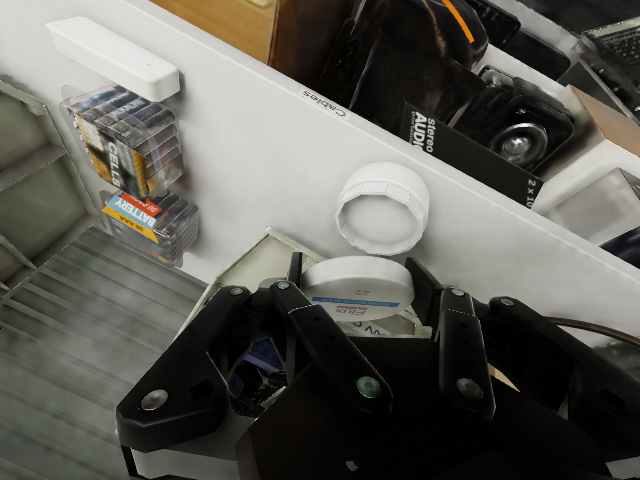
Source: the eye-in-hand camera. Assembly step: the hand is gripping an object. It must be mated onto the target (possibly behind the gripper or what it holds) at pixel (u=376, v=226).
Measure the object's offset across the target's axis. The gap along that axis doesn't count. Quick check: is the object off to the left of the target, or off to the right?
It's off to the left.

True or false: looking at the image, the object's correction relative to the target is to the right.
True

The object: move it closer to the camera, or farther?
Closer

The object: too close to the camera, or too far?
Too far

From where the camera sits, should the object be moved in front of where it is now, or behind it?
in front

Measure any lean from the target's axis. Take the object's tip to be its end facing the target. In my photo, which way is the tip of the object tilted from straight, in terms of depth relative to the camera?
Toward the camera

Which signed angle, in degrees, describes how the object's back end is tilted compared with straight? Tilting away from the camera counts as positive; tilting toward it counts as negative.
+6°

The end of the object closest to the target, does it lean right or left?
It leans left.
